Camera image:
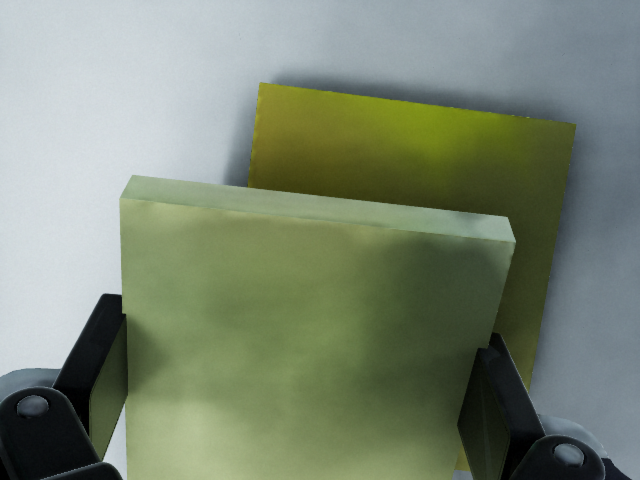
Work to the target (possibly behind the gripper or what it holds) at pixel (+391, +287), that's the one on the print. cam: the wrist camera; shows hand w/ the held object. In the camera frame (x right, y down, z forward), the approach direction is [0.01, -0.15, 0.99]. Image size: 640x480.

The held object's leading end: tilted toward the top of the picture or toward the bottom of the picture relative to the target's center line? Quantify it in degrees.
21.5° up

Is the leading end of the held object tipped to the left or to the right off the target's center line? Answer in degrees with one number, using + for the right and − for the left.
0.4

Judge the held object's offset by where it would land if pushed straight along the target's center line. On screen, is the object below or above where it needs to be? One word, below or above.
below

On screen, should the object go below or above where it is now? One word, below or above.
above

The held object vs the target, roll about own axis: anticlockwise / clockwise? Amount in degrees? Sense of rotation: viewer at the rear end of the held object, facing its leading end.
0.4° anticlockwise
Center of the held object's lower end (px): (303, 345)
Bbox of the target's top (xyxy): [215, 79, 579, 479]
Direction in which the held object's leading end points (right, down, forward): [0.01, -0.50, 0.87]
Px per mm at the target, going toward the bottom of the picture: 4.0
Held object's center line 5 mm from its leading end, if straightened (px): (303, 351)
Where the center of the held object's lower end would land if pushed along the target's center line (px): (305, 325)
